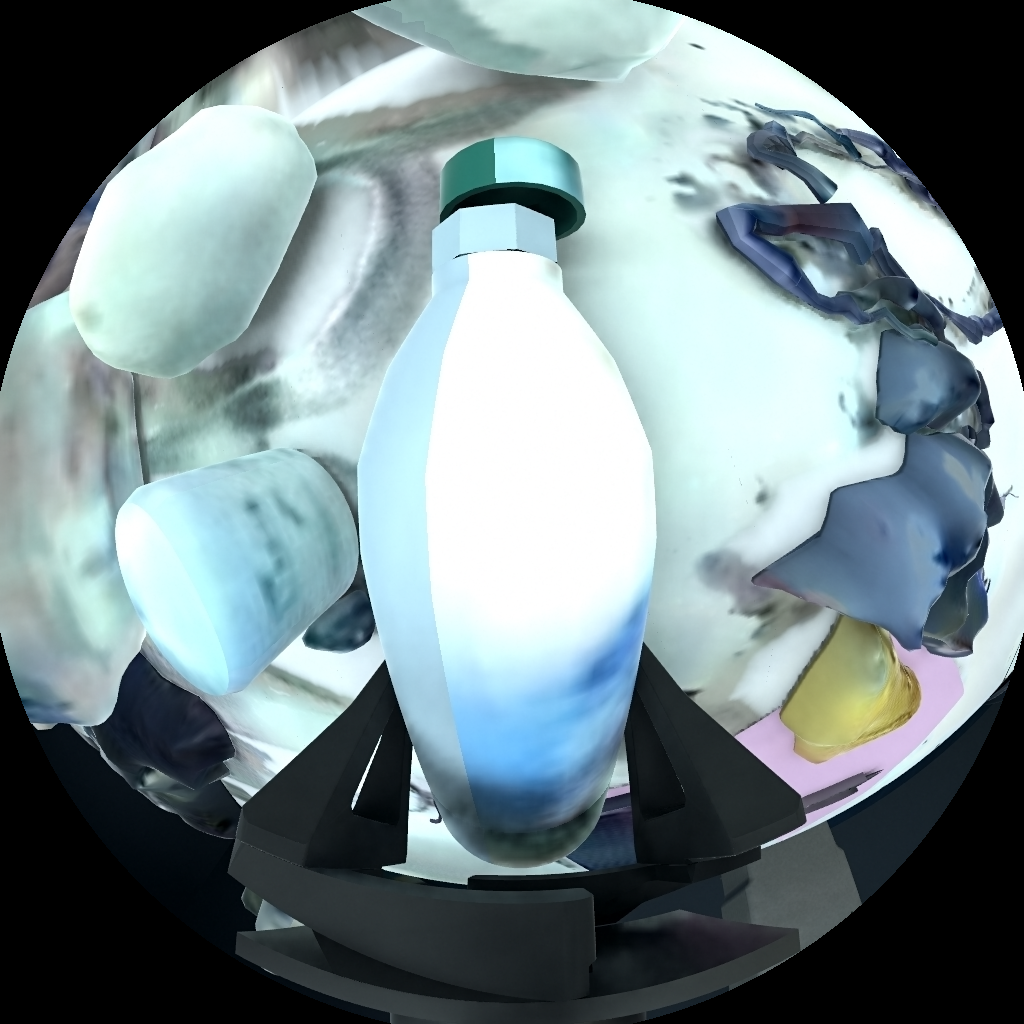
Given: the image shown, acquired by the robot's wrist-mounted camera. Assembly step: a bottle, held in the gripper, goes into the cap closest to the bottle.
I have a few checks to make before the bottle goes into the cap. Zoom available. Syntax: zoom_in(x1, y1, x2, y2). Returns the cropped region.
zoom_in(220, 10, 790, 580)
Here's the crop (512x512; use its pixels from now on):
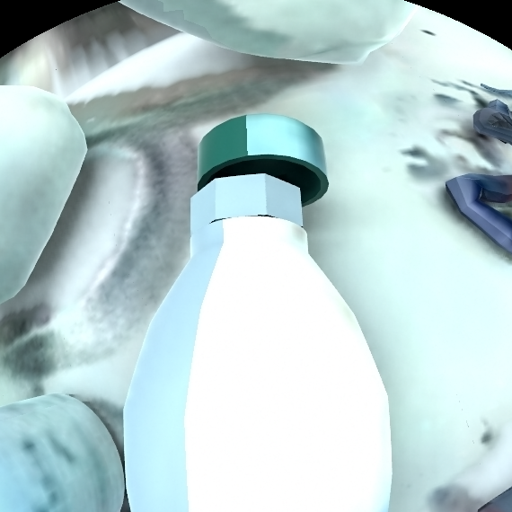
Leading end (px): (247, 200)
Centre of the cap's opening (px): (263, 188)
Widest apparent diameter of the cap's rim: 117 px
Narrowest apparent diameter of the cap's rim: 52 px
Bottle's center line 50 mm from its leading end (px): (254, 385)
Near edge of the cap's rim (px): (263, 158)
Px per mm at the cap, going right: 3.9
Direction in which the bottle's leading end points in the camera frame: [-0.04, -0.96, -0.28]
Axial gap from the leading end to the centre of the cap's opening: 3.8 mm
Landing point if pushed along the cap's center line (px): (246, 188)
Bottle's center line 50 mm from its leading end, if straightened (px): (254, 385)
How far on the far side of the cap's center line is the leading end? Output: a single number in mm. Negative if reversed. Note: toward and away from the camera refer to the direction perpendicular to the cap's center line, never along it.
-0.3
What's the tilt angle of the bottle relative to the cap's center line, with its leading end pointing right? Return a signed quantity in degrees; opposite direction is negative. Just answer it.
0
